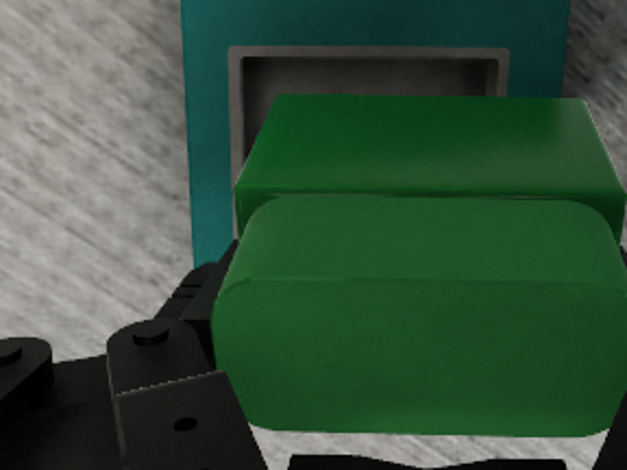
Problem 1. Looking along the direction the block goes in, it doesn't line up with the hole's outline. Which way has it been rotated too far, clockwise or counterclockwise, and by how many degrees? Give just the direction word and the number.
counterclockwise 2

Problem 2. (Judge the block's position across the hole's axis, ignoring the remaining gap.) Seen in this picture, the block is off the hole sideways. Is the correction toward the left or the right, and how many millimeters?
Toward the left, 9 mm

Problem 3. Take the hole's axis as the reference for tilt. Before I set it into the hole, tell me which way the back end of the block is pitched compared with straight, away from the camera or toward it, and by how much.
Away from the camera by 5°

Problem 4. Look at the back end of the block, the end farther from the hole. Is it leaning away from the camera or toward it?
Away

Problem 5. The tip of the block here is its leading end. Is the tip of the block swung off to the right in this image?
Yes.

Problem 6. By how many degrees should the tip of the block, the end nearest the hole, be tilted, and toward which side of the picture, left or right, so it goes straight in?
13° to the left

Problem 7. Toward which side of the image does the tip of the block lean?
Right
